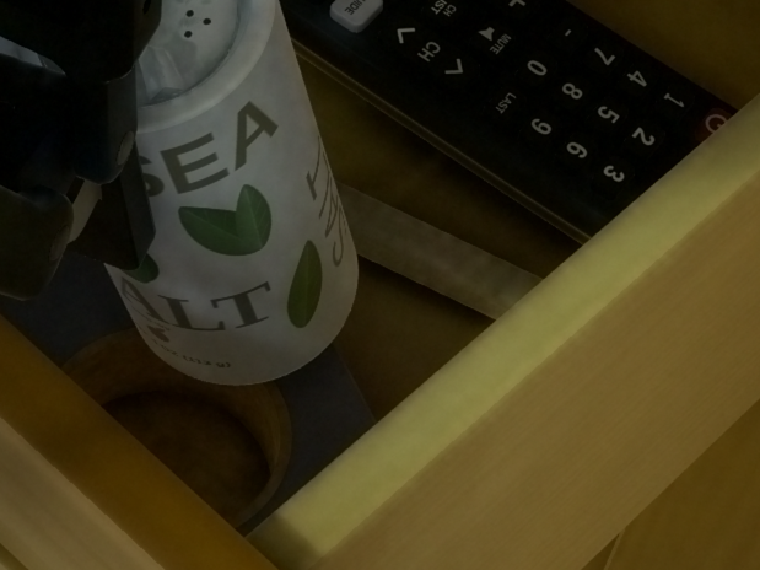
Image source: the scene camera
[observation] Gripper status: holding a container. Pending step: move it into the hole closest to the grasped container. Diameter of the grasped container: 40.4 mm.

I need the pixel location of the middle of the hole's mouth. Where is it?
[165, 432]

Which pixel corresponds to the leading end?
[245, 283]

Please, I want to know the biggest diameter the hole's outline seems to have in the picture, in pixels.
232

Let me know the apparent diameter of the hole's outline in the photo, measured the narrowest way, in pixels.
199

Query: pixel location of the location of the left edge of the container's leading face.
[132, 282]

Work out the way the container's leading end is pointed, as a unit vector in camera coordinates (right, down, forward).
[0.03, 0.36, 0.93]

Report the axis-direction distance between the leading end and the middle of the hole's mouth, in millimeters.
23.8

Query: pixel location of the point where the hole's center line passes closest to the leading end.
[170, 365]

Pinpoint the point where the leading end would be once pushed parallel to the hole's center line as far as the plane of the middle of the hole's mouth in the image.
[237, 353]

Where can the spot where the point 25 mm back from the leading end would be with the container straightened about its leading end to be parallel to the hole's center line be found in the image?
[254, 203]

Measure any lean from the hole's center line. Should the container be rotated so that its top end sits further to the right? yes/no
yes

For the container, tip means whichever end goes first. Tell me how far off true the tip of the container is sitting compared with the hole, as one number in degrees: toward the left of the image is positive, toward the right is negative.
-13°

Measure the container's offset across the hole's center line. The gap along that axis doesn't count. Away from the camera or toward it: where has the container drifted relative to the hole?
Away from it

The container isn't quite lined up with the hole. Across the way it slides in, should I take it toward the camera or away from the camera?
toward

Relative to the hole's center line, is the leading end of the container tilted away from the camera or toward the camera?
away

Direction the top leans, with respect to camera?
Toward the camera.
